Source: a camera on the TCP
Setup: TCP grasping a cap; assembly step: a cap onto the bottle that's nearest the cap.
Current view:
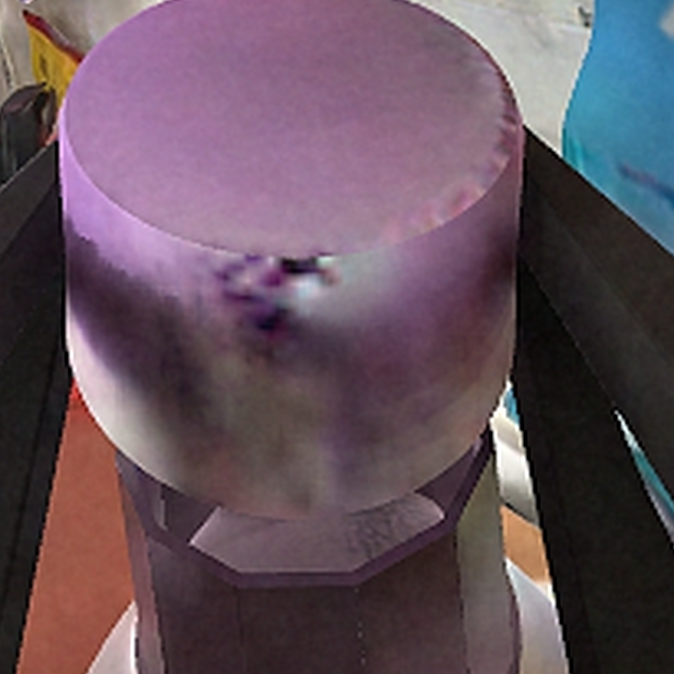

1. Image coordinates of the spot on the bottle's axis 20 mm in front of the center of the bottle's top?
[284, 249]
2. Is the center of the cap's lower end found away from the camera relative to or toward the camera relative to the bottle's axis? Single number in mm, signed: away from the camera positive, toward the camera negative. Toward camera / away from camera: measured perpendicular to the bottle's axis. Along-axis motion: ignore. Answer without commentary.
0.0
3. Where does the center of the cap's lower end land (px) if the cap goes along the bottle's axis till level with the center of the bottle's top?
[302, 412]
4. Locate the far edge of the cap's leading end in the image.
[275, 148]
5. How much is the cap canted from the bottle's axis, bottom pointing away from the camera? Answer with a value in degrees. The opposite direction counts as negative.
12.7
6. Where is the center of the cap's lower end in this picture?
[288, 292]
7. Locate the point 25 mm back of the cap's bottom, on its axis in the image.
[288, 105]
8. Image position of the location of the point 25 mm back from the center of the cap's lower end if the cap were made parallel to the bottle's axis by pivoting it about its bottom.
[264, 80]
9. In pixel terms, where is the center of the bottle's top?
[302, 412]
